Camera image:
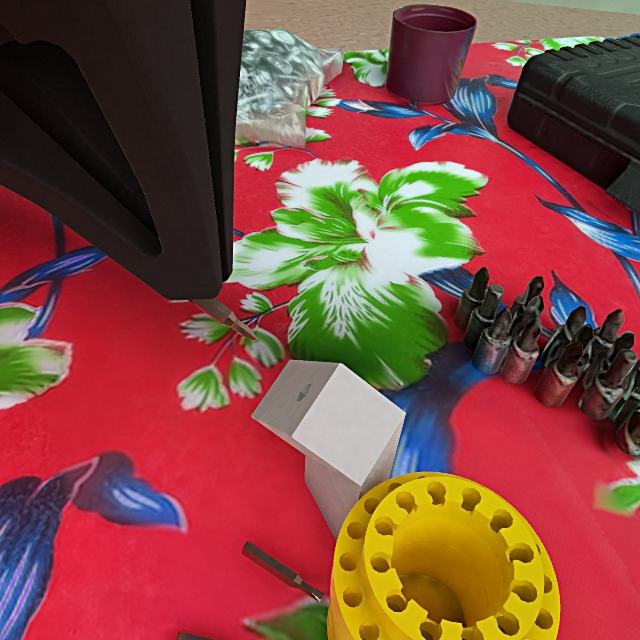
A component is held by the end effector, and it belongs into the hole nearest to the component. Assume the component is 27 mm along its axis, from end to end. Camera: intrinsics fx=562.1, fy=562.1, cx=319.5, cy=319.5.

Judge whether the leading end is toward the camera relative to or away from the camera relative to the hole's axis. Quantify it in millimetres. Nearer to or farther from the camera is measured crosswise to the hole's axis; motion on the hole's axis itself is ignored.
2.7 mm toward

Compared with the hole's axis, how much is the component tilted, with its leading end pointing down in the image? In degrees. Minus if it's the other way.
0

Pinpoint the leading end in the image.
(256, 339)

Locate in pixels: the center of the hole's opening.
(304, 392)

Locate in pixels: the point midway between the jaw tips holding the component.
(201, 287)

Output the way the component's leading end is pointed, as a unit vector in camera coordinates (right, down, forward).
[0.76, 0.59, 0.26]

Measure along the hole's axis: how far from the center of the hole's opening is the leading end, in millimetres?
18.8 mm

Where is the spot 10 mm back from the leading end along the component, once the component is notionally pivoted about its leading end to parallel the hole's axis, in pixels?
(223, 314)

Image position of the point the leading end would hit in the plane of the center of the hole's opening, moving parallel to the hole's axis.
(314, 383)
